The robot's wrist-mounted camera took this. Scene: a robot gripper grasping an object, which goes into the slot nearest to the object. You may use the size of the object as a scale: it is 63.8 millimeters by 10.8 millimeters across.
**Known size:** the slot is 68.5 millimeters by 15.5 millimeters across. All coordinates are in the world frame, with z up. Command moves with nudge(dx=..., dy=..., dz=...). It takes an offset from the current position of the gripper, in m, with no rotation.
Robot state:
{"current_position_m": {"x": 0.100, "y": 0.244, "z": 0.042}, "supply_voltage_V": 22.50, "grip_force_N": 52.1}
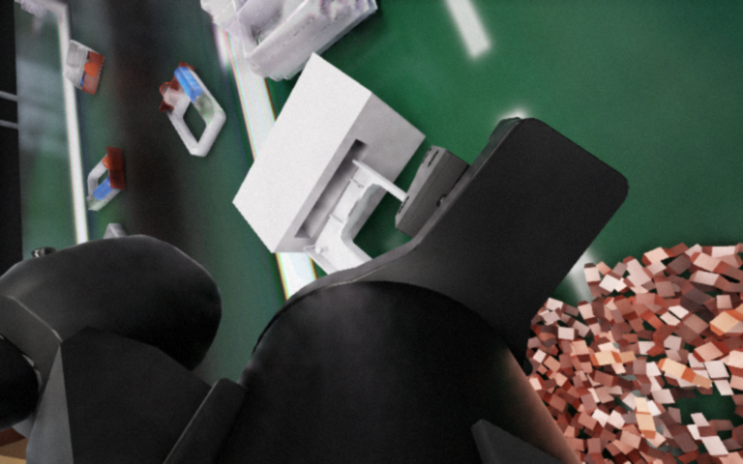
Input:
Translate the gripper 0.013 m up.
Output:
nudge(dx=0.000, dy=0.000, dz=0.013)
